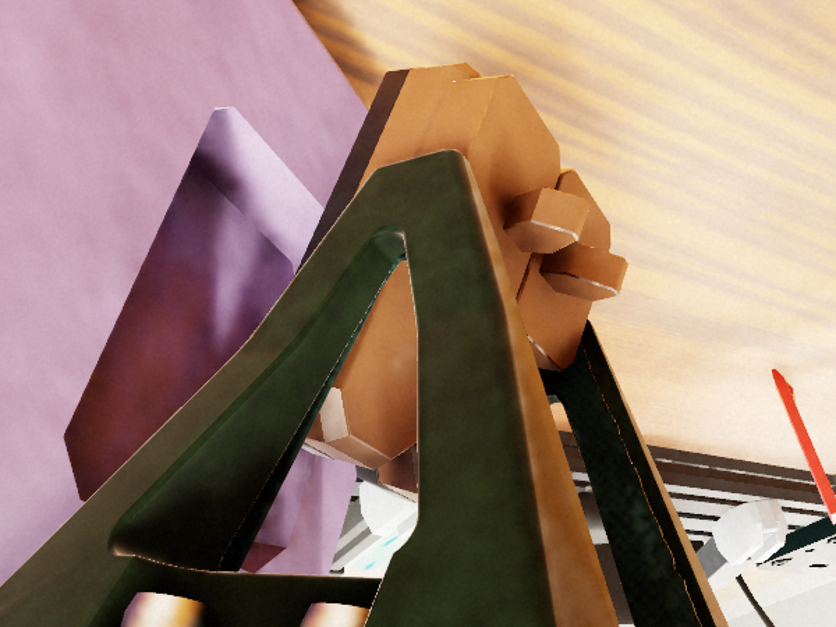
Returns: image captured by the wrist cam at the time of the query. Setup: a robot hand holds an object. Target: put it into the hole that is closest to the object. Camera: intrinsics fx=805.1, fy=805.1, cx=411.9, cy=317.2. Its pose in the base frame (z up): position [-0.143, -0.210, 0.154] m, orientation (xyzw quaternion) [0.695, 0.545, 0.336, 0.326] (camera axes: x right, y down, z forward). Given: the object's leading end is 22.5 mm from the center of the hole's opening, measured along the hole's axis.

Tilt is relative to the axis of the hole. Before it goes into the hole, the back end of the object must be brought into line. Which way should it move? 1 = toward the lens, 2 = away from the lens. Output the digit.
2
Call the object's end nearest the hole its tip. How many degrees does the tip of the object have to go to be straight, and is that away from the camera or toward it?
8.3°, toward the camera
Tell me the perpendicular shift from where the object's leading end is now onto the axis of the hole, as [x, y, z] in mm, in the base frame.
[-6.0, -7.4, 13.2]
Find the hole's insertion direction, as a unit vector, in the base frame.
[0.26, -0.89, -0.38]
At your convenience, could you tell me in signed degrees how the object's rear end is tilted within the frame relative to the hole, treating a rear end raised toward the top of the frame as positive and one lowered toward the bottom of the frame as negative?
-6.1°
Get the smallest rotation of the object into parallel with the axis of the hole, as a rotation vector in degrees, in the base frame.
[-9, -1, -4]
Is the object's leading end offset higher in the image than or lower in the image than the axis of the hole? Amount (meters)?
higher, 0.009 m
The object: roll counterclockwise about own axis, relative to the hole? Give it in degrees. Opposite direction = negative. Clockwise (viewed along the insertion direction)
3.3
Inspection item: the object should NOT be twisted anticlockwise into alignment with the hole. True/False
True
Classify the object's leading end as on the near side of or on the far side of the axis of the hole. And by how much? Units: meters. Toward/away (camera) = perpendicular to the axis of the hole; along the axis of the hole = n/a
far side, 0.014 m
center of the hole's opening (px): (249, 348)
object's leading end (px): (402, 295)
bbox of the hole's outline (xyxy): [41, 92, 375, 583]
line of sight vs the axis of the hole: 48.2°
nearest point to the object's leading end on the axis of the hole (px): (358, 350)
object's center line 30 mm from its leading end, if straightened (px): (570, 291)
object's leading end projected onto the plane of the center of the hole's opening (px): (299, 297)
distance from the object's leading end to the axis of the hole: 0.016 m
